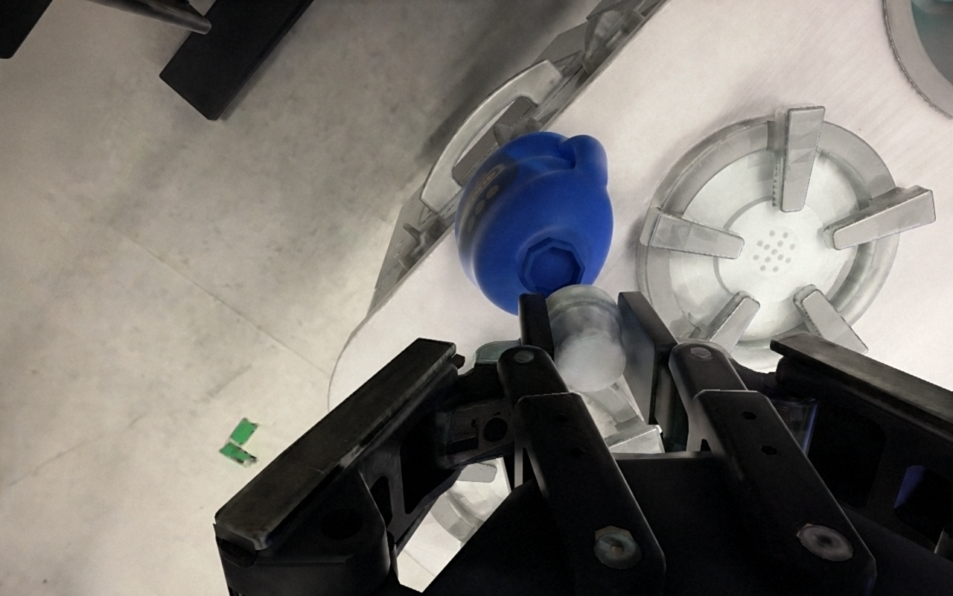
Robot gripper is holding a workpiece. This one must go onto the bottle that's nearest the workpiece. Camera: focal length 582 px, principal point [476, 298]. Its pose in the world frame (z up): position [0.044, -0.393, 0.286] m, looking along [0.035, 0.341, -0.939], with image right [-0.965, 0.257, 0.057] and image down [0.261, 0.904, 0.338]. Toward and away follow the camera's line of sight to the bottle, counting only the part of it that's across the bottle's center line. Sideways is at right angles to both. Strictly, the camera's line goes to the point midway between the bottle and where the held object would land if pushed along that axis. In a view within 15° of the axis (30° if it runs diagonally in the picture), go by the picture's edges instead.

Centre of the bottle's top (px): [554, 272]
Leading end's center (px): [577, 319]
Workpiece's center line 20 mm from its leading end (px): [588, 356]
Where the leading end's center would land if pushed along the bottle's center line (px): [567, 303]
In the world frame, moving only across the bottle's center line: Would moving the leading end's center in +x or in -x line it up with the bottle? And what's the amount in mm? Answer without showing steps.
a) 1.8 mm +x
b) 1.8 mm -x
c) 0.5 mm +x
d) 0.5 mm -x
a
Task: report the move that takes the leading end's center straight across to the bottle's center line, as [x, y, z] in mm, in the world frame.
[1.8, -11.3, 0.0]
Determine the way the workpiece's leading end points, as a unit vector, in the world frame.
[-0.09, -0.12, -0.99]
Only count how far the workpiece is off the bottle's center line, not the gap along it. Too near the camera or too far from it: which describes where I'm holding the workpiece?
Too far from it.
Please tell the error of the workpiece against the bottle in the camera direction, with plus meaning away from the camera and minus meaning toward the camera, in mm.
+11.4 mm
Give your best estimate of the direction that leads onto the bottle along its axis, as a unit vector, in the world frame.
[0.00, 0.00, -1.00]
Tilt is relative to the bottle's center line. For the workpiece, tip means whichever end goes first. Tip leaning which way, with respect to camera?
Toward the camera.
